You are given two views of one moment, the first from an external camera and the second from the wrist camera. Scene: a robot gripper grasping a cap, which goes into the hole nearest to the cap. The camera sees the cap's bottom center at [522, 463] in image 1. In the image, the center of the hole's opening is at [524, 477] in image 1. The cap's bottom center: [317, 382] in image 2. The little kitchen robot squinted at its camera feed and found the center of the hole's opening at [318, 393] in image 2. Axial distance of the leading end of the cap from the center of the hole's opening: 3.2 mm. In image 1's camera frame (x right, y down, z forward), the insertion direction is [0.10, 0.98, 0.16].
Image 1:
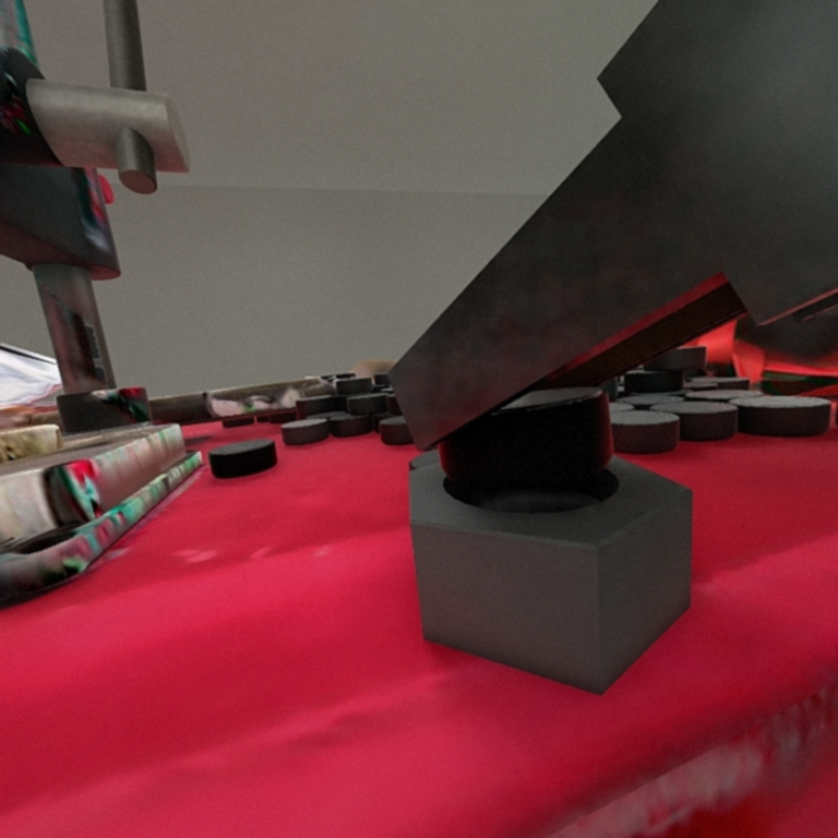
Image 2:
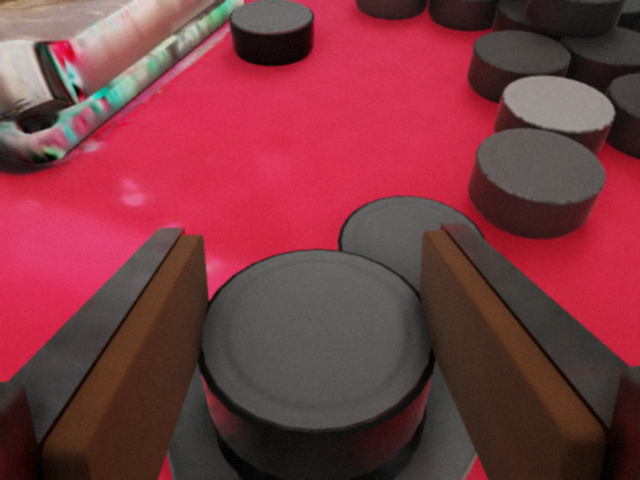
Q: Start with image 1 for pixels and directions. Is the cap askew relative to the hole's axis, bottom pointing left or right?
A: Right

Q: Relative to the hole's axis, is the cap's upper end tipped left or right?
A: Left

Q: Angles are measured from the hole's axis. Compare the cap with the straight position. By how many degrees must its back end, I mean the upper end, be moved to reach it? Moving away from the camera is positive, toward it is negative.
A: -2°

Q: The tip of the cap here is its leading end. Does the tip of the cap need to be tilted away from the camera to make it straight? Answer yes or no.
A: yes

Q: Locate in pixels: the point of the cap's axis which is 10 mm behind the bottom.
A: [516, 417]

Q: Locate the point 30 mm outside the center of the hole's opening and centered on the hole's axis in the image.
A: [516, 336]

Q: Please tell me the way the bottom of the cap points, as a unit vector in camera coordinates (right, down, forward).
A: [0.16, 0.98, 0.10]

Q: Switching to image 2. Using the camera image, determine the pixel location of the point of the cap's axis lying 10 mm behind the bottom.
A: [316, 342]

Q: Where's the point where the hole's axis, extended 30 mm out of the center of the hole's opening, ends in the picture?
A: [318, 272]

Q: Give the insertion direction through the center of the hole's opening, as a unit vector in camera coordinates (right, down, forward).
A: [0.00, 0.71, 0.71]

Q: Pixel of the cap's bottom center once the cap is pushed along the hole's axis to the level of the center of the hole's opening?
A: [317, 392]

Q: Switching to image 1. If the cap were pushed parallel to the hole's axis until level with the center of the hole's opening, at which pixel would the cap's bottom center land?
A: [523, 477]

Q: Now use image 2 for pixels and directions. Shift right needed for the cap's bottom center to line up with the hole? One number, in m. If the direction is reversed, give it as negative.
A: 0.000
